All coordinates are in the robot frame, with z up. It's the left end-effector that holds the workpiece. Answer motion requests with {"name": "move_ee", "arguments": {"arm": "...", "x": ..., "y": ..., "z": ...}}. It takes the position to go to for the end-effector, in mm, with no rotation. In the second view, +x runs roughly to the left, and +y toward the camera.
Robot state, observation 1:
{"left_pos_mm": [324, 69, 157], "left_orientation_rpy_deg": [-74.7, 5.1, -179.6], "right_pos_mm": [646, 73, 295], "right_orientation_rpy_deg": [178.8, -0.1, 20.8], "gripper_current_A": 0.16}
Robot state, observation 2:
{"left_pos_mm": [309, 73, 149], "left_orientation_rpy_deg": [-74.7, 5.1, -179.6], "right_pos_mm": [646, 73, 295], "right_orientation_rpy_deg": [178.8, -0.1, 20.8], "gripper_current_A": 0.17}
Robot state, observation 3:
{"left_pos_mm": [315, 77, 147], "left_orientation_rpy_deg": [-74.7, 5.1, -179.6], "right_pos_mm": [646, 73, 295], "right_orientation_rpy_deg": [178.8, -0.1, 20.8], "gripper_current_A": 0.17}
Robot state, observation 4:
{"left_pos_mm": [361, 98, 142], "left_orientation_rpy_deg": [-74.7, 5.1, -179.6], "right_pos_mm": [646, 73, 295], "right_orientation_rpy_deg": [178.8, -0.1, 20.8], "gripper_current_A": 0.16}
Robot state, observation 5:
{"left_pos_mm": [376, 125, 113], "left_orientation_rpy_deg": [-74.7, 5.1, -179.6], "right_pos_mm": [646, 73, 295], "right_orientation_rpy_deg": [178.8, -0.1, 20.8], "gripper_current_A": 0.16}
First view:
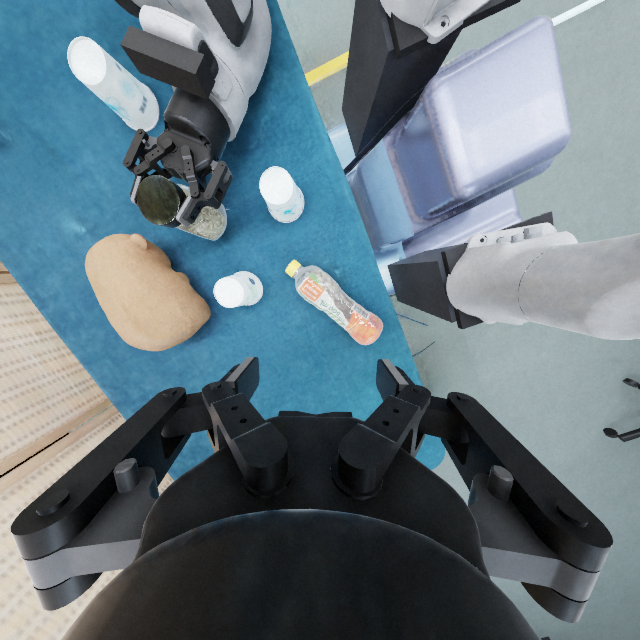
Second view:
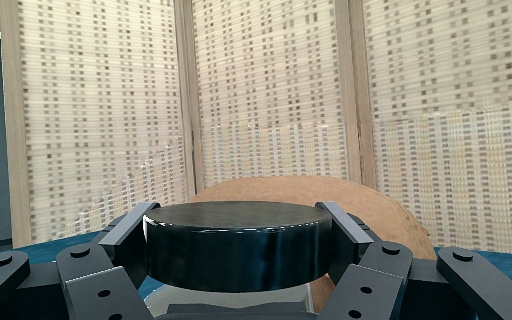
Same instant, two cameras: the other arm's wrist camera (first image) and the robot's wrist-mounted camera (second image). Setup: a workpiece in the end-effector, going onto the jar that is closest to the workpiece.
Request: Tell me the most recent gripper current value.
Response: 0.16 A

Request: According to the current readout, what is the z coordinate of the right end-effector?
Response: 295

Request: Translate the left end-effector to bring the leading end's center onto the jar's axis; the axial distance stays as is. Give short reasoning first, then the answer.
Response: Now at [376, 125, 113]
Move by [5, 3, 0]
x: 376 + 5 = 381
y: 125 + 3 = 128
z: 113 + 0 = 113
So: {"name": "move_ee", "arguments": {"arm": "left", "x": 381, "y": 128, "z": 113}}

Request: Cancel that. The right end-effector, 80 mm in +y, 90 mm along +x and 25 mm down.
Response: {"name": "move_ee", "arguments": {"arm": "right", "x": 736, "y": 153, "z": 270}}

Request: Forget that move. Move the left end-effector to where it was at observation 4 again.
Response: {"name": "move_ee", "arguments": {"arm": "left", "x": 361, "y": 98, "z": 142}}
